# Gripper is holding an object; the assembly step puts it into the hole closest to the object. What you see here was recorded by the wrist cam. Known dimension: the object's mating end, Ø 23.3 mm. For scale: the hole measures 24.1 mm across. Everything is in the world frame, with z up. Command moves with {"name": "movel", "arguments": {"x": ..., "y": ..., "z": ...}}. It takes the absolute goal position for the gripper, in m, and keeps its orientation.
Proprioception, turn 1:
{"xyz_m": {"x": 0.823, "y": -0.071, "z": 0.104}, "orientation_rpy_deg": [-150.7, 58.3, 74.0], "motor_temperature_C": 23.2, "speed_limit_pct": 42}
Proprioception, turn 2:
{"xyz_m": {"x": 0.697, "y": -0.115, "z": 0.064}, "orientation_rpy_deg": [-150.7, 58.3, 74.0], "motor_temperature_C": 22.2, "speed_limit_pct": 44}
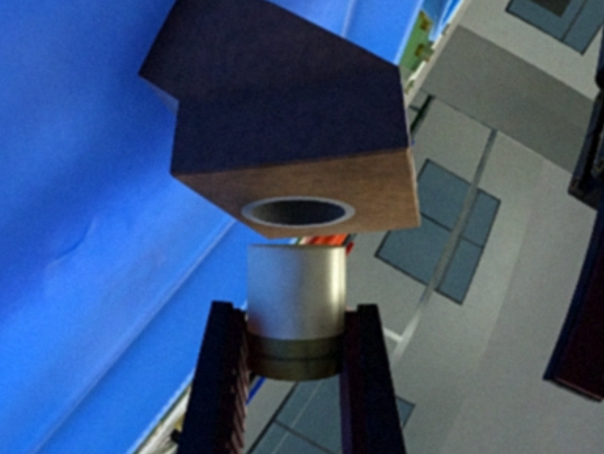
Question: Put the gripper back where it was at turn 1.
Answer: {"name": "movel", "arguments": {"x": 0.823, "y": -0.071, "z": 0.104}}
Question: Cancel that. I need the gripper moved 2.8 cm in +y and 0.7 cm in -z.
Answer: {"name": "movel", "arguments": {"x": 0.697, "y": -0.087, "z": 0.057}}
